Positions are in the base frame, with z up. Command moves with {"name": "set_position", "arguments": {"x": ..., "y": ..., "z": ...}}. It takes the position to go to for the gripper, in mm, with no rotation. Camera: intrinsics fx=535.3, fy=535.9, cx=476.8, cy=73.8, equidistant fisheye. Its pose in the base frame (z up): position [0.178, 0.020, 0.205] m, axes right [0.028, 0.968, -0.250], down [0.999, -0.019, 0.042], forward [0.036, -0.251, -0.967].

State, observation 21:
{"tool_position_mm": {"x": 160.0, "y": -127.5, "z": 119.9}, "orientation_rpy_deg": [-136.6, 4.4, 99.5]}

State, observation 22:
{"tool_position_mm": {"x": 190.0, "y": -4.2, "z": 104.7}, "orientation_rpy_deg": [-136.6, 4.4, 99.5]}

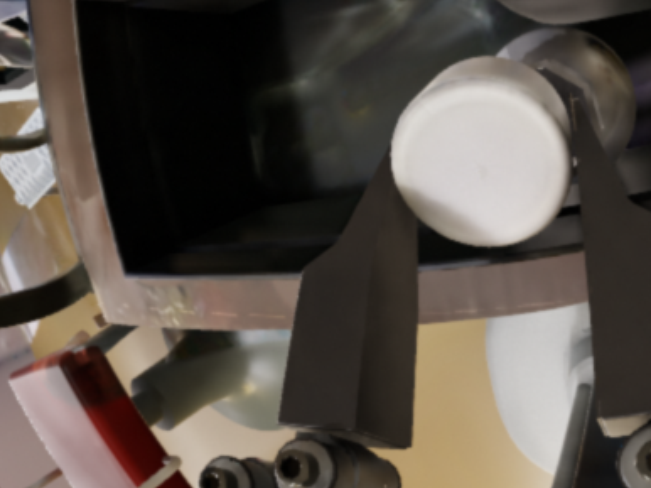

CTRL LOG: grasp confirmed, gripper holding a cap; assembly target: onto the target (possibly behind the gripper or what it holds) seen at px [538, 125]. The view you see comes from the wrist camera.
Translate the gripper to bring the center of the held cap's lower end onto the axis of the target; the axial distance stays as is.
{"name": "set_position", "arguments": {"x": 189.2, "y": 4.3, "z": 104.7}}
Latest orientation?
[-136.6, 4.4, 99.5]
